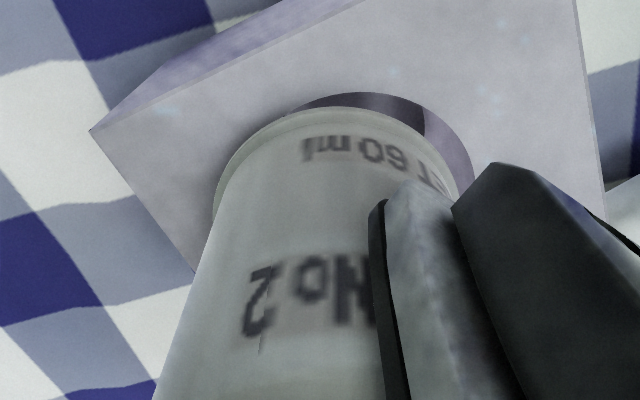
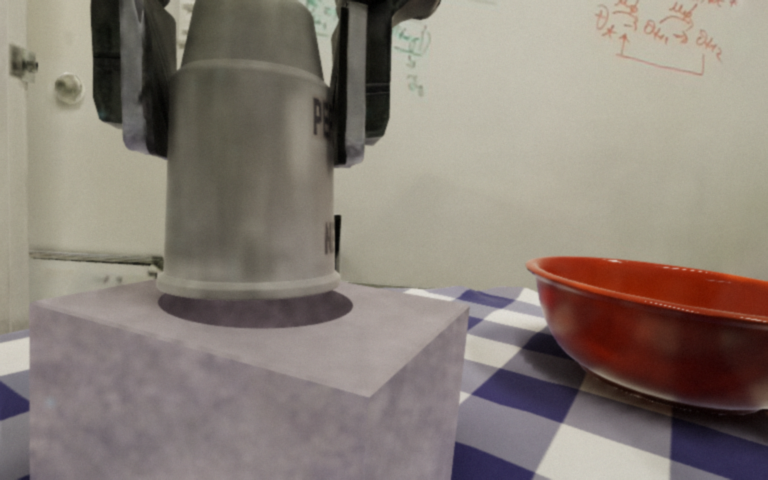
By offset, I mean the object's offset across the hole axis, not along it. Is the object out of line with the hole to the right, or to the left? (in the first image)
left
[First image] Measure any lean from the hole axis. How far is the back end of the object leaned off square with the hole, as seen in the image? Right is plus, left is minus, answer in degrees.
-4°
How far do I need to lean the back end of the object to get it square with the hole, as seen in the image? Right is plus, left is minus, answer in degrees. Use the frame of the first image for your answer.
4°
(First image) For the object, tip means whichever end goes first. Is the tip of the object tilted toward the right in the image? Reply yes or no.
yes
